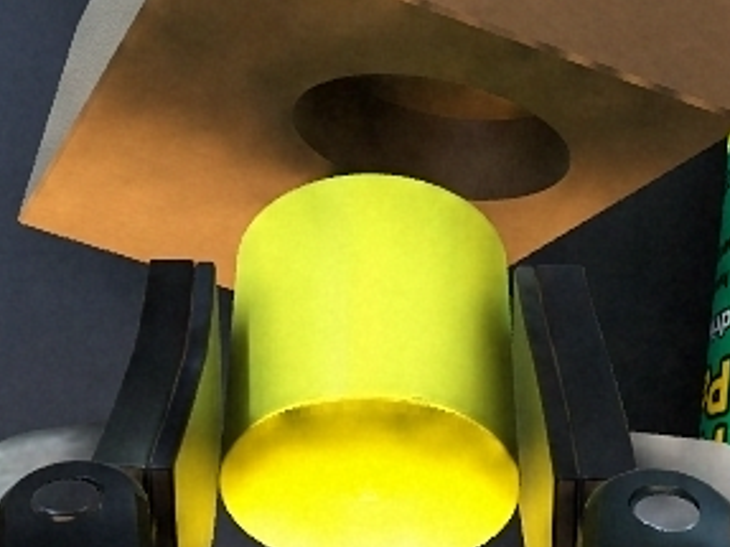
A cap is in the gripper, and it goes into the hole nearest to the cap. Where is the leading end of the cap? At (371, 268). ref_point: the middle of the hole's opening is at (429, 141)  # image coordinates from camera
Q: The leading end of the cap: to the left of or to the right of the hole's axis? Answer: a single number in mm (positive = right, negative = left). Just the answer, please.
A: -3.7

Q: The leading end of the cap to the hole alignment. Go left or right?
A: right

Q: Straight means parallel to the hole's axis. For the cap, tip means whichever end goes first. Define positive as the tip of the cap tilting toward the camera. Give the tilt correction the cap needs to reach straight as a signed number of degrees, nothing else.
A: 23

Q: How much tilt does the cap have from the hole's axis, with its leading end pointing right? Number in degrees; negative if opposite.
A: -8

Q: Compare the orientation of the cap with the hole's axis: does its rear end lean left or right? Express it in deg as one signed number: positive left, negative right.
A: -8

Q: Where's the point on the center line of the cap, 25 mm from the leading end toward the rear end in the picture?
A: (369, 455)

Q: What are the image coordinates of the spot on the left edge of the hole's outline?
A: (291, 113)

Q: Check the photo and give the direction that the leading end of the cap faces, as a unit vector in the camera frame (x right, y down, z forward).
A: [0.04, -0.66, 0.75]

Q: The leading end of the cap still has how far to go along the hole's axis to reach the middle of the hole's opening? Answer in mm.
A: 17.4 mm

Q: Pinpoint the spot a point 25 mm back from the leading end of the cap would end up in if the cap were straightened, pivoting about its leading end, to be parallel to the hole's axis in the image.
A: (326, 488)

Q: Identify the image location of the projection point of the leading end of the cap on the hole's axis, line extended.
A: (402, 279)

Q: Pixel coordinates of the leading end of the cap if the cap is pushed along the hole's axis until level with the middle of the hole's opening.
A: (399, 130)
